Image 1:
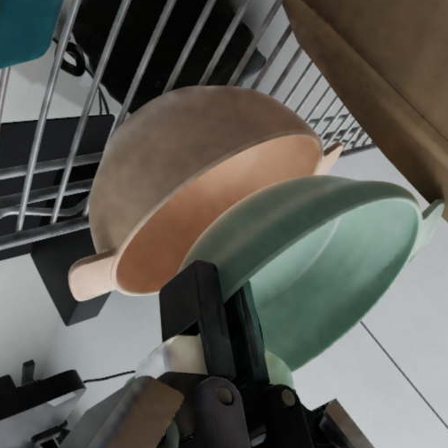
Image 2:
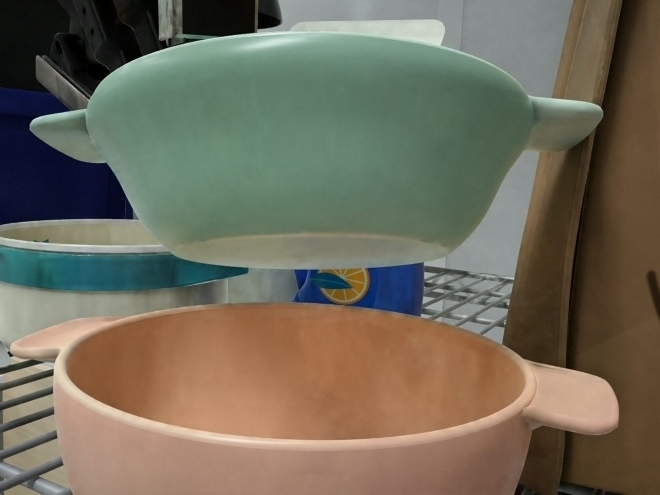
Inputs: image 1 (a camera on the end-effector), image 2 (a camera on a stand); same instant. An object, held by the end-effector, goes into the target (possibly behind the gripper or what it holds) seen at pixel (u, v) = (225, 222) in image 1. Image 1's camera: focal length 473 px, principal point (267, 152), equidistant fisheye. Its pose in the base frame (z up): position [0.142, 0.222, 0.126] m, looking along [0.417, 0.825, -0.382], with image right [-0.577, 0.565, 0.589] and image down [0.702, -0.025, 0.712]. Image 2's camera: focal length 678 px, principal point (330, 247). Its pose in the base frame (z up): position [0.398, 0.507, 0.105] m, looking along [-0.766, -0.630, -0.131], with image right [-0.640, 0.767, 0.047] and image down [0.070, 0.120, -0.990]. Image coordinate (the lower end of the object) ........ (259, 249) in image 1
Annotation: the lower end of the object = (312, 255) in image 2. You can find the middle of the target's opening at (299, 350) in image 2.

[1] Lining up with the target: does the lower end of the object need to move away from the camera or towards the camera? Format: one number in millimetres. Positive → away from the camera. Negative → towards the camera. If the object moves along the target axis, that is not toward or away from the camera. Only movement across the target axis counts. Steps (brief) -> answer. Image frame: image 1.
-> Image 1: leading end at (259, 249), target at (225, 222)
Image 2: leading end at (312, 255), target at (299, 350)
Let g be the gap along the axis, d the offset away from image 1's camera, and s the offset to the right in image 1
s ≈ 5.1 mm
In image 1 it looks 17.9 mm out along the axis: 0.95 g + 0.32 d = 17.9
In image 2 it looks 26.1 mm out along the axis: 0.96 g - 0.27 d + 0.06 s = 26.1
Solving: g = 23.2 mm, d = -13.0 mm
Answer: 13.0

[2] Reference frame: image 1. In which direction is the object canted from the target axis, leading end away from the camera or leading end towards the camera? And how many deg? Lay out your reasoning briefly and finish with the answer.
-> If it were straight, the object would be seen about 76° from end-on
It's seen about 61° from end-on
Its rear end leans 76 - 61 = 15° towards the camera, so its leading end points away from the camera
Answer: 15° away

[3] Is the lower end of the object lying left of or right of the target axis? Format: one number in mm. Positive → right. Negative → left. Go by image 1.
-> 5.1

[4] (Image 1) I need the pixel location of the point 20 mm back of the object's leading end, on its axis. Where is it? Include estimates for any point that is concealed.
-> (285, 282)

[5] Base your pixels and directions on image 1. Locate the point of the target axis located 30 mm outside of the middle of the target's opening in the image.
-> (262, 272)

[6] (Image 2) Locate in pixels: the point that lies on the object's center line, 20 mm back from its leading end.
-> (312, 185)

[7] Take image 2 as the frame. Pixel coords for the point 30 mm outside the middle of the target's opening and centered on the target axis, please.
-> (304, 237)

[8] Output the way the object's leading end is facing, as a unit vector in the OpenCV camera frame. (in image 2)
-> [0.00, 0.99, -0.14]

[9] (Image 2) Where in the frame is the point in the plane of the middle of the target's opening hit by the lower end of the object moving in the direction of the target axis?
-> (308, 337)

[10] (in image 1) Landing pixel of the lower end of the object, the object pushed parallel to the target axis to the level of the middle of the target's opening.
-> (228, 208)
